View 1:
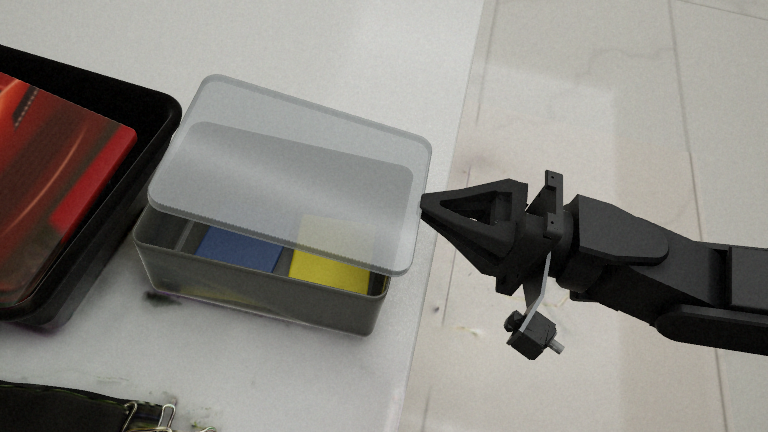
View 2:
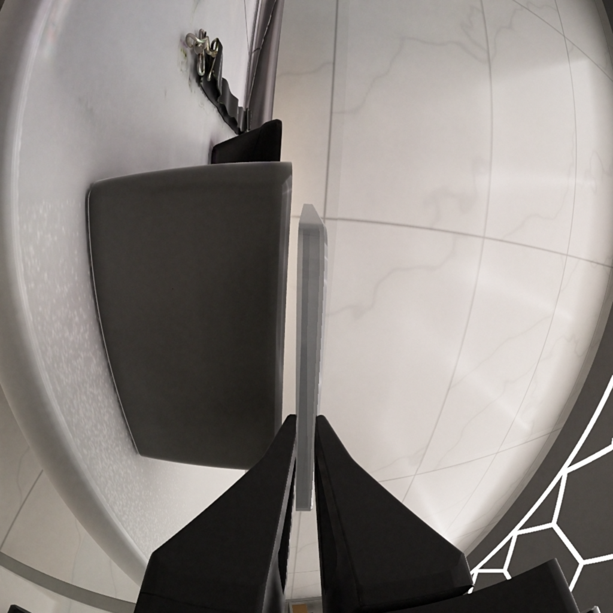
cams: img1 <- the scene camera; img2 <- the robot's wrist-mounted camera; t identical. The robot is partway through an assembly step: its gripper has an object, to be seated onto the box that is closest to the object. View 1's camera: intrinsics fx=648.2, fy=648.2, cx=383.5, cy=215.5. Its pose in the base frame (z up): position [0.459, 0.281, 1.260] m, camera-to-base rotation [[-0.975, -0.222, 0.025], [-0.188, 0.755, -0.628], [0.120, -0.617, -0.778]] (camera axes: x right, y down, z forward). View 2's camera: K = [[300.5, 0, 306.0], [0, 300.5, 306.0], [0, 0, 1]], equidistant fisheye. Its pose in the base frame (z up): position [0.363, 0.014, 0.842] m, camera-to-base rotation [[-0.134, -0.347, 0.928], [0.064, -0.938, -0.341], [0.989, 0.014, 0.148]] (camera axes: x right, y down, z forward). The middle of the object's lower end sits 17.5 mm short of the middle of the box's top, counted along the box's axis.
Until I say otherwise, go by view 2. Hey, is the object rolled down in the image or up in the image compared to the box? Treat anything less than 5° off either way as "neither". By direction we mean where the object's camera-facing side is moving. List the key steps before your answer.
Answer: Across its leading end, its midline runs from x=299, y=403 to x=302, y=208
Matched to the box, that would run from x=299, y=404 to x=302, y=208
So it's rolled about 1° down in the image
So: neither
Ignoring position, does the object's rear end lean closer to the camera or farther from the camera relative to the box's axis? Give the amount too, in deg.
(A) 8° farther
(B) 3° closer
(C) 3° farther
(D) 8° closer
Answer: D
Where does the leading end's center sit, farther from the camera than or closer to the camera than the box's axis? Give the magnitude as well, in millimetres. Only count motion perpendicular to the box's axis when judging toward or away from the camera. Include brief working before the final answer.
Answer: View 2: leading end at x=300, y=319, box at x=274, y=285
View 1: leading end at x=301, y=172, box at x=282, y=202
Let g be the gap along the axis, d the offset away from view 2's camera, and s the offset downward in view 2
s ≈ 22.4 mm
In view 2 it looks 17.6 mm out along the axis: 1.0 g - 0.04 d = 17.6
In view 1 it looks 15.3 mm across the axis (right is positive): -0.81 d + 0.59 s = 15.3
Solving: g = 17.5 mm, d = -2.6 mm
So: closer, 2.6 mm
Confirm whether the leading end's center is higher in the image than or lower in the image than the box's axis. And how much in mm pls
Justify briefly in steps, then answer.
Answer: Leading end at x=300, y=319, box at x=274, y=285
Gap along the axis ≈ 17.5 mm
Pushed straight on, it lands at x=273, y=319
Its miss has a component of 34.0 px down in the image
Scale that way ≈ 1.52 px/mm
Offset = 34.0 / 1.52 = 22.4 mm
So: lower, 22.4 mm
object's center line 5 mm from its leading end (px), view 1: x=302, y=168
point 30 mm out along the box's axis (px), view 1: x=281, y=177
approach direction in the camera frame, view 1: [-0.12, 0.62, 0.78]
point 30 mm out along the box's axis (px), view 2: x=318, y=286
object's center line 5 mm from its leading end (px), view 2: x=307, y=319
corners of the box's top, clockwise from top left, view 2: x=294, y=155, x=280, y=482, x=269, y=322, x=274, y=185
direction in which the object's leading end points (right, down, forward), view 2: [-1.00, -0.02, -0.01]
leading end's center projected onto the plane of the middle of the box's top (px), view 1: x=300, y=186
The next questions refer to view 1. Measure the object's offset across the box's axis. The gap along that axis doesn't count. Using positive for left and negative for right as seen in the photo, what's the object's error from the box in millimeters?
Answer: -15.0 mm
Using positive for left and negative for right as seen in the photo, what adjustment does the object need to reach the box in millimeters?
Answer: +15.0 mm
